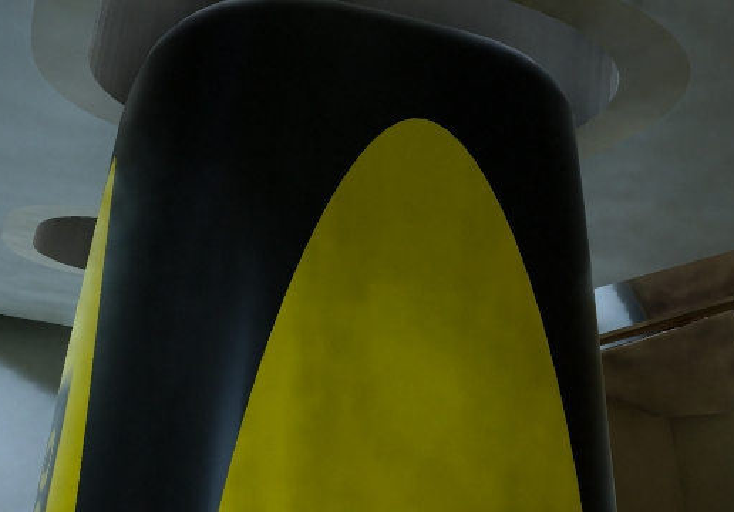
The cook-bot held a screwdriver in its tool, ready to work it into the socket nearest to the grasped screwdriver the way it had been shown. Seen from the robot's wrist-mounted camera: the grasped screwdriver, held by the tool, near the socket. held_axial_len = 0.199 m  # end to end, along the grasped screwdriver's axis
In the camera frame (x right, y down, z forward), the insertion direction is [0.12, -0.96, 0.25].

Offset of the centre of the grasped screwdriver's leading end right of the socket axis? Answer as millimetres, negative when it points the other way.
0.0

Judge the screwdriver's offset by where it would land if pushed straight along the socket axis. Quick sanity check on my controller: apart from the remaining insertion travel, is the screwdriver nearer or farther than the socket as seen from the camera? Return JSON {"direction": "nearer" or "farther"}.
{"direction": "nearer"}

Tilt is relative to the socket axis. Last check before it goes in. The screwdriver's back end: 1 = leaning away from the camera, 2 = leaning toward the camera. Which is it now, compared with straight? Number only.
2

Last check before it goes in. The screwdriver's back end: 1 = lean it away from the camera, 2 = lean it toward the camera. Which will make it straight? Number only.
1

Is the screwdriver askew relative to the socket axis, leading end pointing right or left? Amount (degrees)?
4° left
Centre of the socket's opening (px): (339, 87)
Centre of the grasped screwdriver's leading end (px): (341, 75)
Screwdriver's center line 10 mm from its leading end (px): (330, 253)
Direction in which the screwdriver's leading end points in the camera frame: [0.05, -0.96, 0.28]
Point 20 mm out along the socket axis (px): (289, 448)
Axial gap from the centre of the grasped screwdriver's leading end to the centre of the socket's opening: 0.2 mm
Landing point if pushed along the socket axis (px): (342, 72)
